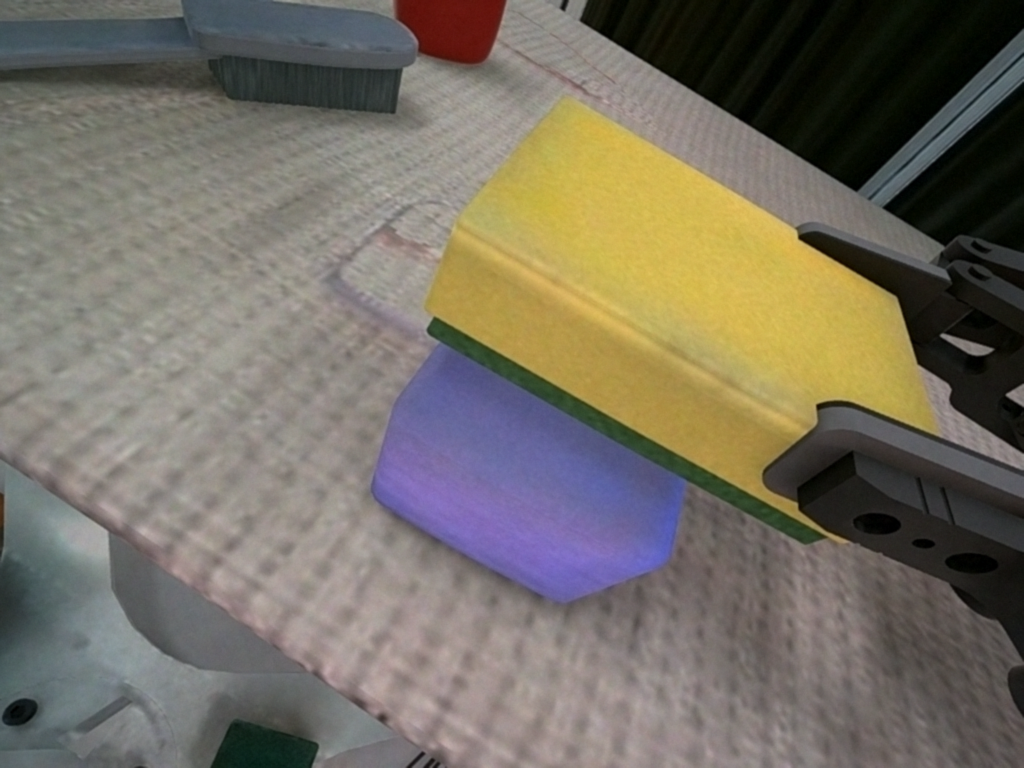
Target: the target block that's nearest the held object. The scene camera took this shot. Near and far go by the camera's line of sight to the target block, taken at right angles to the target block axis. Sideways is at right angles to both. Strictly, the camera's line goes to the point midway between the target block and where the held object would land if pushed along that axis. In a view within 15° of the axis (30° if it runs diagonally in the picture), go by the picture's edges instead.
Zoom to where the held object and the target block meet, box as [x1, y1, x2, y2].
[290, 10, 890, 610]
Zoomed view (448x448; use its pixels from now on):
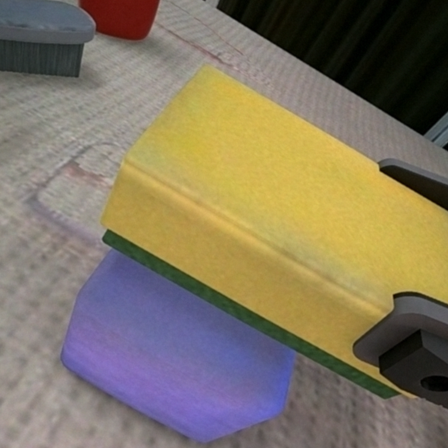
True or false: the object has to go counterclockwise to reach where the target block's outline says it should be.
False.
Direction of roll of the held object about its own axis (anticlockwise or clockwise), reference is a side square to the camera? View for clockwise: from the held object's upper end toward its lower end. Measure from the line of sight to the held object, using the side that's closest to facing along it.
Anticlockwise
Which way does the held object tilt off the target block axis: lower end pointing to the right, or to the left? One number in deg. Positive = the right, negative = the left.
-0.9
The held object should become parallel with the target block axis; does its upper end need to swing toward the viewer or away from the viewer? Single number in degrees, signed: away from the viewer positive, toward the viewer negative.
1.1
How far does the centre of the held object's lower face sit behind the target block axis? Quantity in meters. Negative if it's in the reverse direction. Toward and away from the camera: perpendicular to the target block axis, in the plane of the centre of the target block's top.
0.0158
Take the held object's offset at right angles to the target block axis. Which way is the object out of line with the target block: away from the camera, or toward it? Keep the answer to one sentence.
It is out of line away from the camera.
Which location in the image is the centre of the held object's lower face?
(264, 250)
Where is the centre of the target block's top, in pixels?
(215, 278)
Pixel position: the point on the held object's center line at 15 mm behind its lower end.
(290, 221)
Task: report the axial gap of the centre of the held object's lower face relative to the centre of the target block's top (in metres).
0.0103 m
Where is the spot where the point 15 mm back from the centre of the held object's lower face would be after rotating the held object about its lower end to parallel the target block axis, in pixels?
(290, 220)
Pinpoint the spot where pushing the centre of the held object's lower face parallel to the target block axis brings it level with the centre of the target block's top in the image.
(249, 267)
